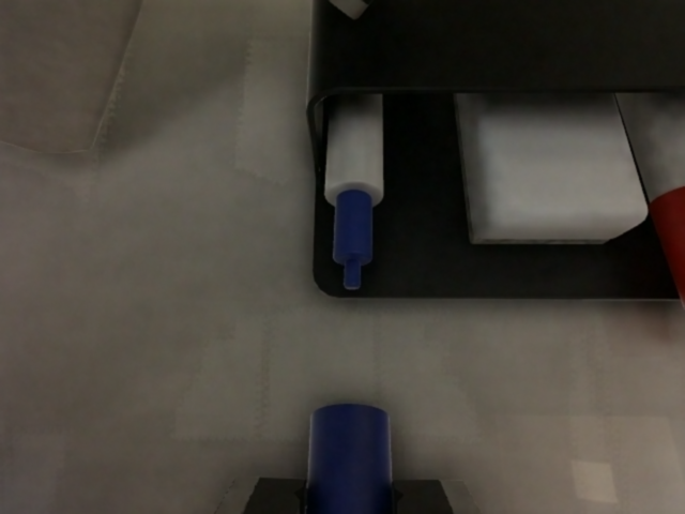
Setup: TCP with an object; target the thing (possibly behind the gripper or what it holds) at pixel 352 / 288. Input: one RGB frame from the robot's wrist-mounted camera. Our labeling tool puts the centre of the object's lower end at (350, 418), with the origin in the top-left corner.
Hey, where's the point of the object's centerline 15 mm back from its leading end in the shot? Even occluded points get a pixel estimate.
(349, 490)
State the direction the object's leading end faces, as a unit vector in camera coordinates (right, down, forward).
[0.02, -0.75, 0.66]
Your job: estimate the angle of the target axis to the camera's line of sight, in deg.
75 degrees
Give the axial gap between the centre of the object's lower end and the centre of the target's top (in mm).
32.4 mm
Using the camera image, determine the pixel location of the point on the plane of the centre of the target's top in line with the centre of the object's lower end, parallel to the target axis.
(350, 288)
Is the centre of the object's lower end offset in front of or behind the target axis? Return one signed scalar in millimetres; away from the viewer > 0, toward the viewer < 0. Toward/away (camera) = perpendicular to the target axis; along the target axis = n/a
0.0
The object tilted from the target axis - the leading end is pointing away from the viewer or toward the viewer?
away
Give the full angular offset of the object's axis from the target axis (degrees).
22 degrees
